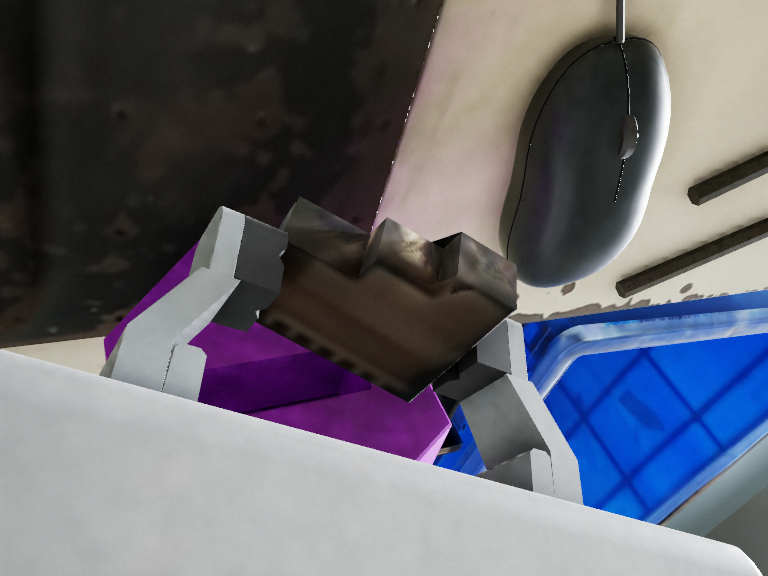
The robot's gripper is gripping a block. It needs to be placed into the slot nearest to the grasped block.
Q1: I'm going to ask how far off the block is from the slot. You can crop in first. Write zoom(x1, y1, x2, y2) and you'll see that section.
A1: zoom(80, 106, 550, 576)
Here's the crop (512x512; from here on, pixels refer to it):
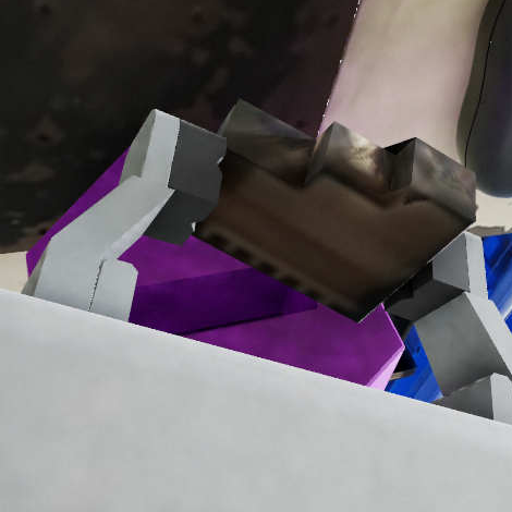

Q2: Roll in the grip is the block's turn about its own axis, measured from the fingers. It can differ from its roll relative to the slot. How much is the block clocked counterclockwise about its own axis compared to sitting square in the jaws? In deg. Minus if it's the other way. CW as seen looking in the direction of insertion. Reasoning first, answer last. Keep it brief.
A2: Across its leading end, its midline runs from (177, 200) to (362, 299)
Square in the fingers, that would run from (172, 217) to (363, 282)
So it's rolled about 13° clockwise
Final answer: -13

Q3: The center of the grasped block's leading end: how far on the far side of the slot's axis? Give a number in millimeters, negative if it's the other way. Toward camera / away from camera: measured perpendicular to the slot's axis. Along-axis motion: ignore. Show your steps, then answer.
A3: Leading end at (273, 251), slot at (218, 299)
Gap along the axis ≈ 29.1 mm
Pushed straight in, it lands at (254, 327)
Its miss has a component of 19.9 px toward the camera
Scale that way ≈ 3.18 px/mm
Offset = 19.9 / 3.18 = 6.3 mm
Final answer: -6.3

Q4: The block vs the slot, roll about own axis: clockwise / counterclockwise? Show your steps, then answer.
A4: Across its leading end, its midline runs from (177, 200) to (362, 299)
Matched to the slot, that would run from (174, 248) to (356, 254)
So it's rolled about 32° clockwise
Final answer: clockwise

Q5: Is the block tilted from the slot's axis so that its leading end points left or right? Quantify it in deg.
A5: left, 19°

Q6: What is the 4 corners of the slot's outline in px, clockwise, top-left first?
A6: (111, 290), (297, 259), (319, 308), (125, 347)

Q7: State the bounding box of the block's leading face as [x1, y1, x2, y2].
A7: [165, 177, 366, 326]

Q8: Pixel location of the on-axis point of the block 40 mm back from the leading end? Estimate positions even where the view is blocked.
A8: (370, 136)

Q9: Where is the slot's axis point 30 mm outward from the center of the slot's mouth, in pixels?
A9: (233, 219)

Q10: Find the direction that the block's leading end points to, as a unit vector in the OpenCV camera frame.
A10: [-0.52, 0.60, 0.61]

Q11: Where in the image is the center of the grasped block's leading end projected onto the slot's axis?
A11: (232, 222)
